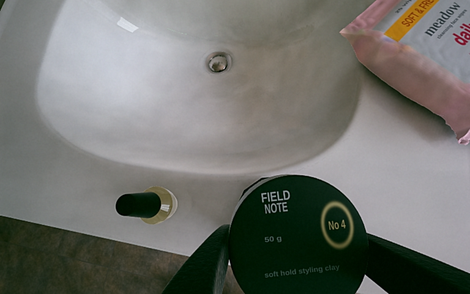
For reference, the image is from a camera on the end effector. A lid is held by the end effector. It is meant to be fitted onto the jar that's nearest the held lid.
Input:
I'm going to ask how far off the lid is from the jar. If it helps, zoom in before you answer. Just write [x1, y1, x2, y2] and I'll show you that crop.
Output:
[210, 104, 400, 294]
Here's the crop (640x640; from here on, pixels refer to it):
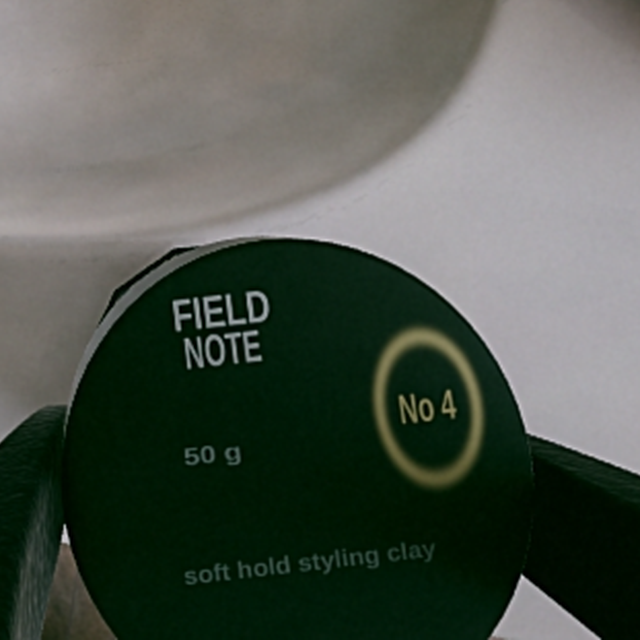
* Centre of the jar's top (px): [226, 388]
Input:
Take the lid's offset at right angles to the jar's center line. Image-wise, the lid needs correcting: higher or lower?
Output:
Higher
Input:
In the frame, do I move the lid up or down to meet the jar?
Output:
up
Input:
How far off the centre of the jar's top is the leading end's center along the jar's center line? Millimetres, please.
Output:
Can't tell exactly from nearly end-on: probably 18 to 36 mm. A look from the side would help.
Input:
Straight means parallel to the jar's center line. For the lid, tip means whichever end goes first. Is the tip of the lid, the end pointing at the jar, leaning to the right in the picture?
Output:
No
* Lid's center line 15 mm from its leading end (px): [290, 469]
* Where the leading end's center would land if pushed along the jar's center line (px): [250, 418]
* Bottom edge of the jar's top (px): [234, 552]
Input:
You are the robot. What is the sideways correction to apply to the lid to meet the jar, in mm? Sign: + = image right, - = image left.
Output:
-5 mm
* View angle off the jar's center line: 6.0 degrees
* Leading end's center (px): [266, 440]
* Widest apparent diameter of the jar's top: 311 px
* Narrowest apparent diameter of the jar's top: 288 px
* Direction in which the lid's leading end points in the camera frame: [0.00, 0.11, 0.99]
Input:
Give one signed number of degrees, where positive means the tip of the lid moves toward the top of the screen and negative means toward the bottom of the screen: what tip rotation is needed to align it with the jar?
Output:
-7.9
